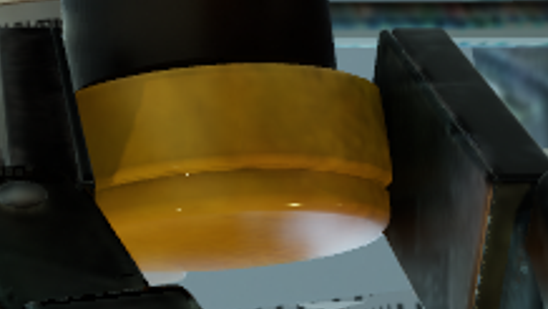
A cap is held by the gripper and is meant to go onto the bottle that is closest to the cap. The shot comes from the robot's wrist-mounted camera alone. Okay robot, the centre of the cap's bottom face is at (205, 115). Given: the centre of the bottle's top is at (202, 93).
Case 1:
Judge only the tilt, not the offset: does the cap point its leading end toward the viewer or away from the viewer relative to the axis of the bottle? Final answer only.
Away

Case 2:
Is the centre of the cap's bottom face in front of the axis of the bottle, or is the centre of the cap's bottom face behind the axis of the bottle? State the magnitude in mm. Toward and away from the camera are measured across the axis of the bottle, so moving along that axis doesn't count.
2 mm in front
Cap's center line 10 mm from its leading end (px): (213, 199)
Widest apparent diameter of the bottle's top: 272 px
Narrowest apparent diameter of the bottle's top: 63 px
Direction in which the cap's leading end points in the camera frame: [-0.04, -0.95, 0.30]
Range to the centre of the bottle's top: 18.1 cm
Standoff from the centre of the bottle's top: 3 mm
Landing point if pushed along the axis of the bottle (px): (203, 90)
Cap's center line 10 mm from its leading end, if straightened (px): (214, 200)
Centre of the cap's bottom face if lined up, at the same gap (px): (204, 118)
